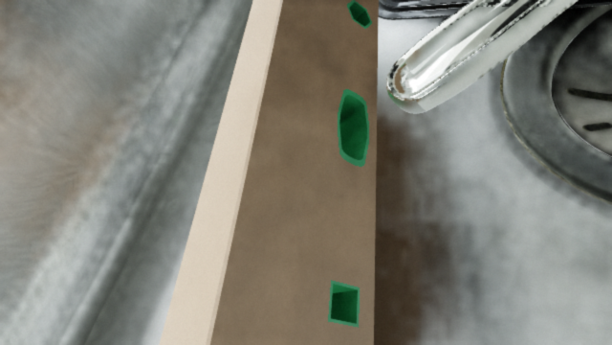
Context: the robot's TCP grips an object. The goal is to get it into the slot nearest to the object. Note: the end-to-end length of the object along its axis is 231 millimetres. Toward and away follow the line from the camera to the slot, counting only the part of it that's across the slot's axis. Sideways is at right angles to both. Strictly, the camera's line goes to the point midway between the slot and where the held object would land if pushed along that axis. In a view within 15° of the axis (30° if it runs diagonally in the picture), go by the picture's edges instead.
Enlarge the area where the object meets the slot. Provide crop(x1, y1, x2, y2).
crop(330, 0, 590, 260)
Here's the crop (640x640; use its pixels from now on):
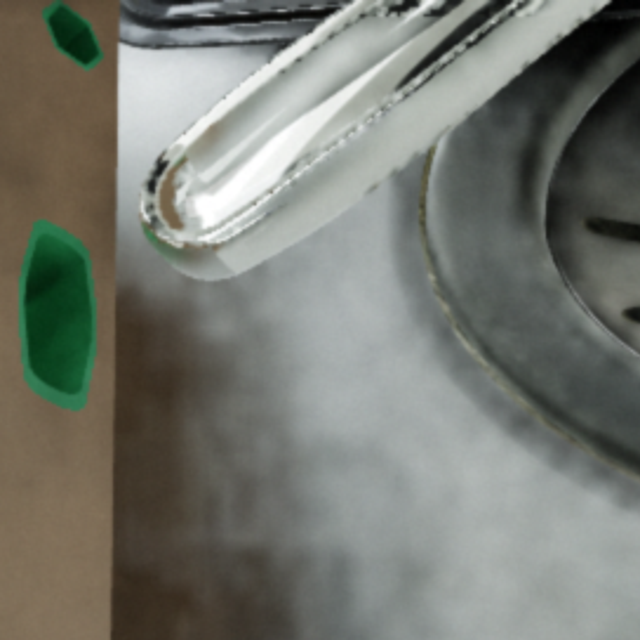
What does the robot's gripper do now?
Swing the object's rear end 2 degrees toward the bottom of the picture and 17 degrees nearer to the camera, pivoting on its leading end. Shift the object 0.5 mm toward the bottom of the picture and 4.5 mm nearer to the camera. Then guide it straight in.
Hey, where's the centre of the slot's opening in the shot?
[59, 311]
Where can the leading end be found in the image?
[153, 242]
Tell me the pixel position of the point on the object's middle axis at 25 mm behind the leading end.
[364, 88]
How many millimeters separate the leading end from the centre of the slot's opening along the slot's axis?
13.0 mm
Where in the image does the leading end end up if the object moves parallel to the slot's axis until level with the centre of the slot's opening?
[75, 294]
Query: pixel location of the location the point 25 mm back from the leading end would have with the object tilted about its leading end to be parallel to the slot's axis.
[357, 105]
